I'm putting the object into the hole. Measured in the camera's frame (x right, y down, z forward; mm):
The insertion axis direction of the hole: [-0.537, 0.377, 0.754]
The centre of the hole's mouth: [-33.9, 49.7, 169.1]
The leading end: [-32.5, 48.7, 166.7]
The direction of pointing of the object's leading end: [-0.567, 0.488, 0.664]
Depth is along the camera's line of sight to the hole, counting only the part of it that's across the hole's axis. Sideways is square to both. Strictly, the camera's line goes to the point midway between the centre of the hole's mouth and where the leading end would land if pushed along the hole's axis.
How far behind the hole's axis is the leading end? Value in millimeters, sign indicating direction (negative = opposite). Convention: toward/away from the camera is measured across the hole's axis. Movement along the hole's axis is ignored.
-0.3
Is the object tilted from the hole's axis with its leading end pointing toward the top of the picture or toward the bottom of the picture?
Down
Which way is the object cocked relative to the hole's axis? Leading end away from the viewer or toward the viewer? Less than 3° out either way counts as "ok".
Toward
